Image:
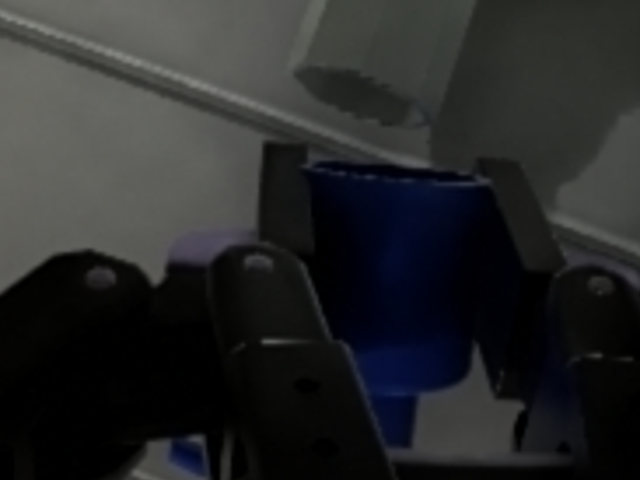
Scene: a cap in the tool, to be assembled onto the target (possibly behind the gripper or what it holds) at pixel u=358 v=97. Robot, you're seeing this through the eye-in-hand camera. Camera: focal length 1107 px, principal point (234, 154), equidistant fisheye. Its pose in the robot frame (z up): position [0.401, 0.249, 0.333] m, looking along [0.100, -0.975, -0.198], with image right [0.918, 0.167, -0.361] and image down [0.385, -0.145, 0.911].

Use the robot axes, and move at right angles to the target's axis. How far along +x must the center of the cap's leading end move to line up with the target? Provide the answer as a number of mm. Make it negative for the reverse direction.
-8.5

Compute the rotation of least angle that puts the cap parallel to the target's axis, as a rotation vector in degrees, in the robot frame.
[-13, -19, 0]

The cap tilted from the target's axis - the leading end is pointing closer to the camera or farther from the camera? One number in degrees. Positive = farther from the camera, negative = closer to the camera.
-18

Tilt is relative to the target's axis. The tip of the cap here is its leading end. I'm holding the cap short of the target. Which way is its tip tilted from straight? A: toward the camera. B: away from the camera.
A

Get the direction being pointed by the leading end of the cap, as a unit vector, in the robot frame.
[-0.32, 0.23, -0.92]

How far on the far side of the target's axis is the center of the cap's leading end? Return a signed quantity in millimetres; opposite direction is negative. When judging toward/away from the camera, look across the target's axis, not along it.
-2.4

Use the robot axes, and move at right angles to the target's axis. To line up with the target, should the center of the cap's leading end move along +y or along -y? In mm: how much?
-y, 4.4 mm

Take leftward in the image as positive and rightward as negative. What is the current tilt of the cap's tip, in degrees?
15°

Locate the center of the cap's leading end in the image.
(395, 171)

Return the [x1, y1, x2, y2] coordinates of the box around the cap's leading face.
[297, 160, 492, 183]

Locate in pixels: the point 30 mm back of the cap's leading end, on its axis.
(377, 363)

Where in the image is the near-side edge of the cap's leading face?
(404, 180)

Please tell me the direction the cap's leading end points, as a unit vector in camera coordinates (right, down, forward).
[0.07, -0.99, -0.07]

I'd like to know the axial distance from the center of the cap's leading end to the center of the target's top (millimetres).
9.8 mm

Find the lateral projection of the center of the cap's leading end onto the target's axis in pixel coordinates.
(337, 154)

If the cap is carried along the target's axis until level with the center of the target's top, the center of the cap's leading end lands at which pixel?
(416, 113)
